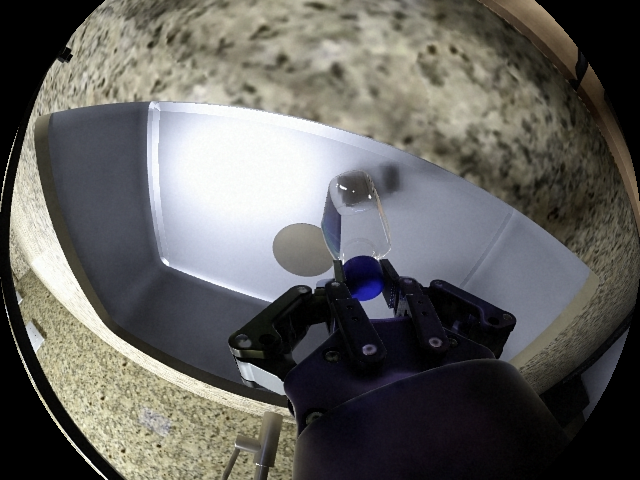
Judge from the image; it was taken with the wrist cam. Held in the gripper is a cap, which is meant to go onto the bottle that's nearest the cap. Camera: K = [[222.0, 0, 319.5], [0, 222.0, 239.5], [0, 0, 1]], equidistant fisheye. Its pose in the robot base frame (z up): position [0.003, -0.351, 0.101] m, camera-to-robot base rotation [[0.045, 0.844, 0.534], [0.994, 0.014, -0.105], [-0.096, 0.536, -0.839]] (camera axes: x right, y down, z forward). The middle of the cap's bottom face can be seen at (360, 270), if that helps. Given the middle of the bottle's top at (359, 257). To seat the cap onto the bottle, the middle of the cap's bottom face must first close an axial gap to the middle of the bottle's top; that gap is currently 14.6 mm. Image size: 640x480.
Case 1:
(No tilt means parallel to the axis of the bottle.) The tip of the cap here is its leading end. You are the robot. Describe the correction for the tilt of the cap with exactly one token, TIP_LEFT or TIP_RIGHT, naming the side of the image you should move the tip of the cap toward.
TIP_RIGHT

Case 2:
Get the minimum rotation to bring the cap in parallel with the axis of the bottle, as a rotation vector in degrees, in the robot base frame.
[5, -4, 0]

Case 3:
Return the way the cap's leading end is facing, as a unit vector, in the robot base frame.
[-0.07, -0.10, -0.99]

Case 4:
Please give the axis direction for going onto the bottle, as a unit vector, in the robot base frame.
[0.00, 0.00, -1.00]

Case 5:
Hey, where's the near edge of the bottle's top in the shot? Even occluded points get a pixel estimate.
(357, 241)

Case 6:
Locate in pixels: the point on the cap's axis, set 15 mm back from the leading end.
(363, 285)

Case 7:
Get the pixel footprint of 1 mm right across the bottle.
1.2

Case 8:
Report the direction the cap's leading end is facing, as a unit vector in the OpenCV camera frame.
[0.00, -0.59, 0.81]

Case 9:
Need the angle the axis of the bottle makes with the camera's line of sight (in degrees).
37.0 deg

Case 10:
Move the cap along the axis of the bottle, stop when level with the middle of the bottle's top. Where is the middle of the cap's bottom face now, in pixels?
(359, 258)
